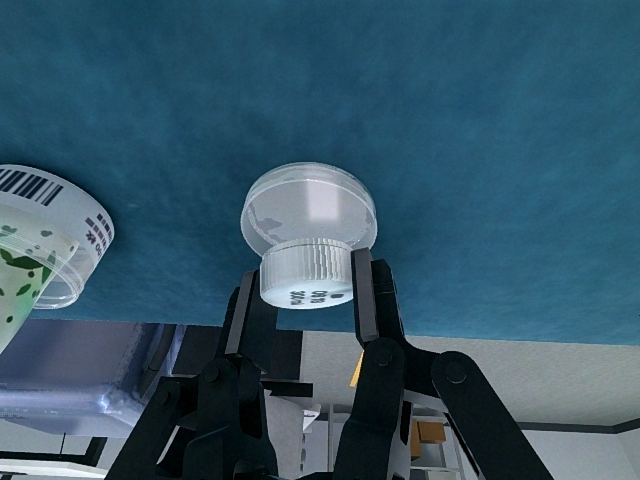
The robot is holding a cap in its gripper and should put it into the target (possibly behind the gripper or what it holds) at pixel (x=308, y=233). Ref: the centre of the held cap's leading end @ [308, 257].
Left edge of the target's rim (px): [242, 228]
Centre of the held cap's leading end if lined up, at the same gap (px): [307, 252]
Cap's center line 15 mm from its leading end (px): [310, 291]
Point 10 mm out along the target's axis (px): [307, 250]
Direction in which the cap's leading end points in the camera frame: [-0.07, -0.90, 0.44]
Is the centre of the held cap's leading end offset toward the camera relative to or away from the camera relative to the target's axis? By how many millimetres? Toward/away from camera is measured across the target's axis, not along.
Away, 3.4 mm
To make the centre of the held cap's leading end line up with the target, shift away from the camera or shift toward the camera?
Toward
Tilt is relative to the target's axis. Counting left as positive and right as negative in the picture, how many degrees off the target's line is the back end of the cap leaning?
-7°
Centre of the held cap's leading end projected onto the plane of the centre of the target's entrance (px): [310, 238]
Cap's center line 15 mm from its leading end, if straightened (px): [306, 287]
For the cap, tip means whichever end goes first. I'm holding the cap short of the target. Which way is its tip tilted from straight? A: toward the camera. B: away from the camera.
A
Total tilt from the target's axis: 16°
